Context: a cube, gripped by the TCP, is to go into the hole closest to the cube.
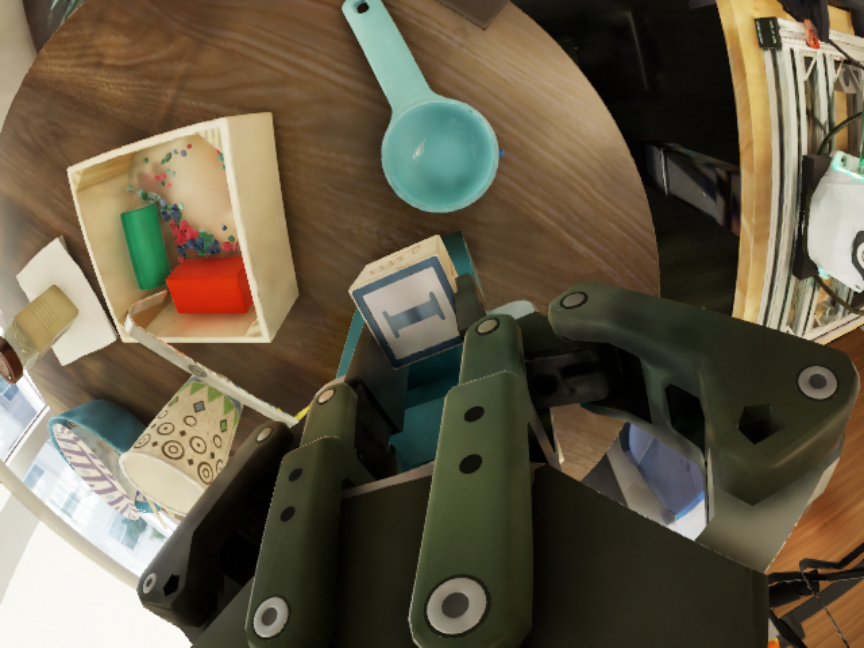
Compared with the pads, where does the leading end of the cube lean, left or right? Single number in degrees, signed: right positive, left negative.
-4
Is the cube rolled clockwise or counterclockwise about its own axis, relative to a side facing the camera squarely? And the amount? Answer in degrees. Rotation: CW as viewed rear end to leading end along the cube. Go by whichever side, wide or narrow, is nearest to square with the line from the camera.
11 deg clockwise
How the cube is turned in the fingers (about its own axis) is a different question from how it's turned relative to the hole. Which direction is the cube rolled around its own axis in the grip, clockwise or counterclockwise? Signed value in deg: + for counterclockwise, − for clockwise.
1
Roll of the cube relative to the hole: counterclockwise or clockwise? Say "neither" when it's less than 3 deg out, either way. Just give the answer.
neither
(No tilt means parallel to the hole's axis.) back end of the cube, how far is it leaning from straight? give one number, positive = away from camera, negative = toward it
+9°
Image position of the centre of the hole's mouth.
(420,375)
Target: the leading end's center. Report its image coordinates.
(435,336)
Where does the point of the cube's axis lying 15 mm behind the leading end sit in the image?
(417,297)
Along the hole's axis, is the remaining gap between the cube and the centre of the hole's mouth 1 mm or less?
No
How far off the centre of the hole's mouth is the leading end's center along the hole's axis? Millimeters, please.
13 mm
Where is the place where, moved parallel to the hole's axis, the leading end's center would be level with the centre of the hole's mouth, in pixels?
(449,364)
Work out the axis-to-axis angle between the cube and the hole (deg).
9
